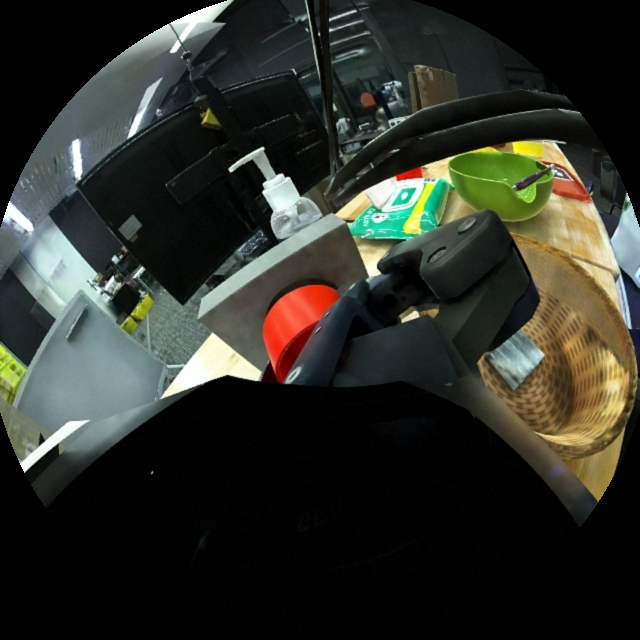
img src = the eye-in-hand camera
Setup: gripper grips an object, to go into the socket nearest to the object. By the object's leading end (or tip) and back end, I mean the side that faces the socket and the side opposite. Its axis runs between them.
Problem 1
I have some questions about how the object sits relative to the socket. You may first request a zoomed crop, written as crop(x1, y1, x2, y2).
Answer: crop(220, 230, 390, 400)
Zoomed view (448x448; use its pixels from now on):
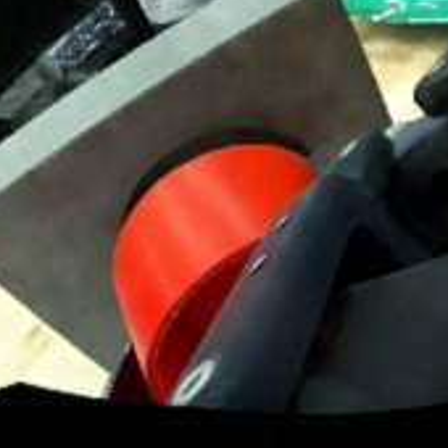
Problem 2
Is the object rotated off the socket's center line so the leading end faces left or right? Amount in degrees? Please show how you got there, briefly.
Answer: Leading end at (226, 244)
10 mm back along its center line: (241, 269)
If it were straight, that would be at (237, 270)
The difference has a component of 4.7 px right
At about 4.15 px/mm, that's 4.7 / 4.15 = 1.1 mm
Its back end leans asin(1.1 / 10) = 6° that way, so its leading end points left
=> 6° left
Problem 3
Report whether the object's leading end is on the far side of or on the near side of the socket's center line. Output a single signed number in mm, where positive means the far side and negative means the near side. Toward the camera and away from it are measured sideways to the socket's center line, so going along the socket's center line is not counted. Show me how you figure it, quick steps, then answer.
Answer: Leading end at (226, 244), socket at (230, 224)
Gap along the axis ≈ 17.2 mm
Pushed straight in, it lands at (210, 205)
Its miss has a component of 24.6 px to the near side
Scale that way ≈ 2.77 px/mm
Offset = 24.6 / 2.77 = 8.9 mm
=> -8.9
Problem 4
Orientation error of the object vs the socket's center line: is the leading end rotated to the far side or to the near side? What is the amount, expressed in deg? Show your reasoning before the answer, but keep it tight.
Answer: If it were straight, the object would be seen about 42° from end-on
It's seen about 45° from end-on
Its back end leans 45 - 42 = 3° to the far side, so its leading end points to the near side
=> 3° to the near side
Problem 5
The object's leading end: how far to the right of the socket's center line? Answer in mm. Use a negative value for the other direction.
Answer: -3.2
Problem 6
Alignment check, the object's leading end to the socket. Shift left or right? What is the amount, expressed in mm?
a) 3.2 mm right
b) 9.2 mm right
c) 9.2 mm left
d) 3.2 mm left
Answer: a
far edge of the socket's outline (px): (259, 292)
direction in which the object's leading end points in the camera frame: [-0.42, -0.59, 0.69]
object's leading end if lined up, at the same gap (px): (247, 263)
